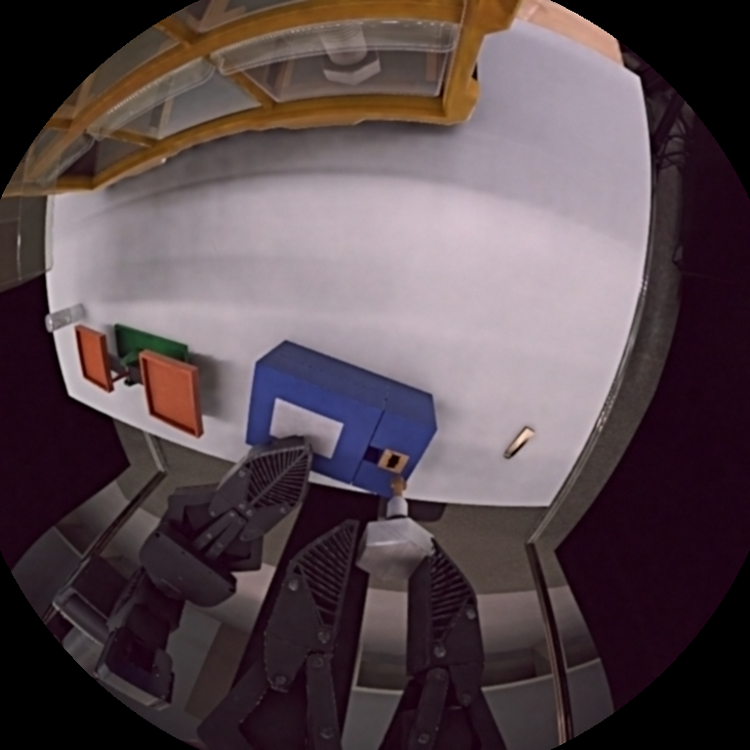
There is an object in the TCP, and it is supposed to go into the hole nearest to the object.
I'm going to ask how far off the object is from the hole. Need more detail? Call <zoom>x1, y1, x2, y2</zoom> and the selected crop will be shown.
<zoom>340, 430, 440, 530</zoom>
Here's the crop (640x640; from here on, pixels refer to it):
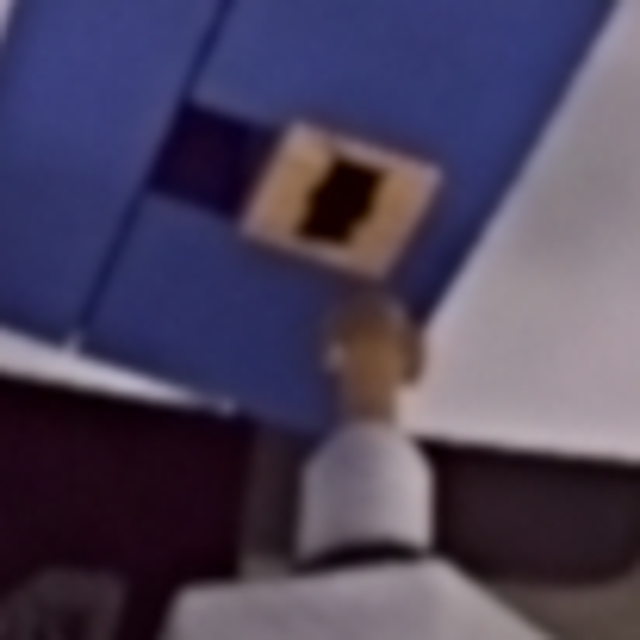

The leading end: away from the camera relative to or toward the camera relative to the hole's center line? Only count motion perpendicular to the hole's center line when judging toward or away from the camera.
Away

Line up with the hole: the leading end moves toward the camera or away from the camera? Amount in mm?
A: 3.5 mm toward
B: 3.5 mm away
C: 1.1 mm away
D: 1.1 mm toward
A

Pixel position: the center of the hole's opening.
(340, 205)

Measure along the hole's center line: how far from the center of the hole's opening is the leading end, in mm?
11.4 mm

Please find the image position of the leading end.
(374, 298)

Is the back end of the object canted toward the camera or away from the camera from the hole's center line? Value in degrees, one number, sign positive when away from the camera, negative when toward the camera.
-5

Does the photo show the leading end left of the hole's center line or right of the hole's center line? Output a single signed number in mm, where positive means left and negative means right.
-4.6

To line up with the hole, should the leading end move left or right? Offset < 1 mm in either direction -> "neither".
Left

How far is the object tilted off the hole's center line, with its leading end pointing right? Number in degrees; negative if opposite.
-1

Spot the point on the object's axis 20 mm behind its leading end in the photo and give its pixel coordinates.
(369, 420)

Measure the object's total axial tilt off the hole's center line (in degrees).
5

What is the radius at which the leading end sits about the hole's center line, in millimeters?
5.8
